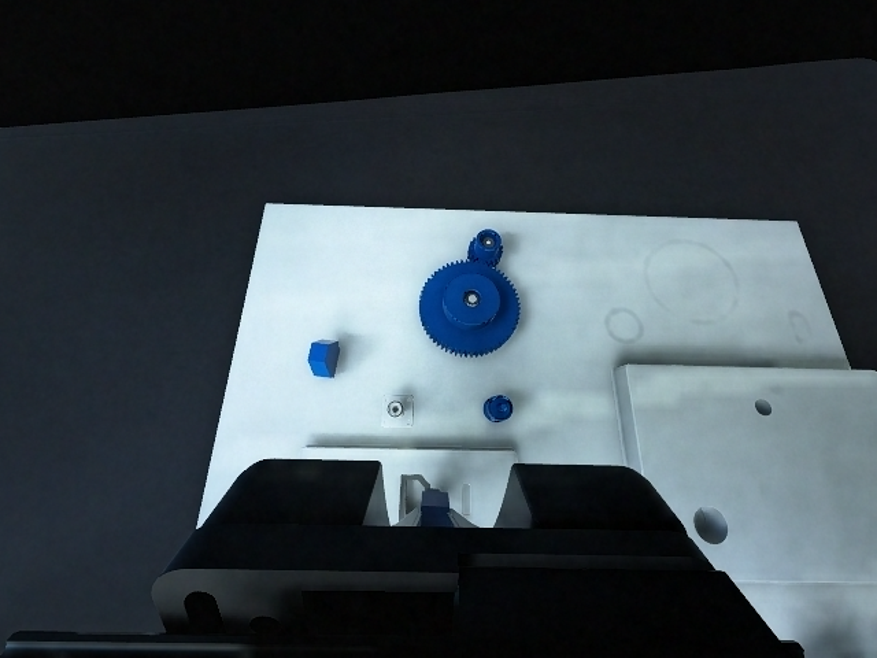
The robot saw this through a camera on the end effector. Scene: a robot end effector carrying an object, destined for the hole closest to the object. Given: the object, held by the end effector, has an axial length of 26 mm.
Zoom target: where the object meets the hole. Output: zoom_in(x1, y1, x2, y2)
zoom_in(380, 420, 520, 560)
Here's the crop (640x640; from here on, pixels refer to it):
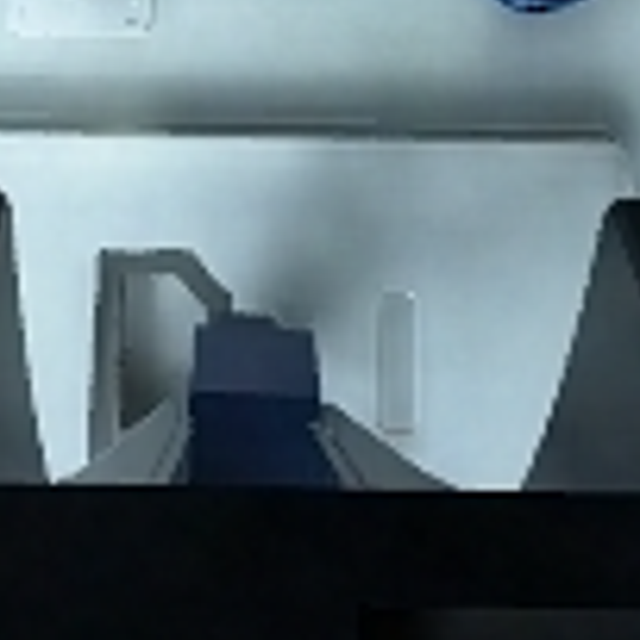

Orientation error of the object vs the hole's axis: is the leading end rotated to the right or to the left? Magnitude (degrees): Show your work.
Leading end at x=247, y=393
10 mm back along its center line: x=248, y=434
If it were straight, that would be at x=249, y=415
The difference has a component of 0.7 px to the left
At about 9.95 px/mm, that's 0.7 / 9.95 = 0.1 mm
Its back end leans asin(0.1 / 10) = 1° that way, so its leading end points to the right
Answer: 1° right

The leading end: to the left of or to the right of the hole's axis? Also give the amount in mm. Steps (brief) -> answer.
Leading end at x=247, y=393, hole at x=158, y=362
Gap along the axis ≈ 8.5 mm
Pushed straight in, it lands at x=246, y=377
Its miss has a component of 88.5 px to the right
Scale that way ≈ 8.89 px/mm
Offset = 88.5 / 8.89 = 10.0 mm
Answer: 10.0 mm right

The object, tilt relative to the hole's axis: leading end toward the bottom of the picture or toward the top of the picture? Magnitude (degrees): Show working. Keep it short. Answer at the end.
Leading end at x=247, y=393
10 mm back along its center line: x=248, y=434
If it were straight, that would be at x=249, y=415
The difference has a component of 19.9 px toward the bottom of the picture
At about 11.08 px/mm, that's 19.9 / 11.08 = 1.8 mm
Its back end leans asin(1.8 / 10) = 10° that way, so its leading end points toward the top of the picture
Answer: 10° up

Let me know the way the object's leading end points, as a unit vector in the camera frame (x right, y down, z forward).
[-0.02, 0.12, 0.99]

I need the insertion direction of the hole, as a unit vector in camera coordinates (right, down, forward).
[-0.03, 0.30, 0.95]
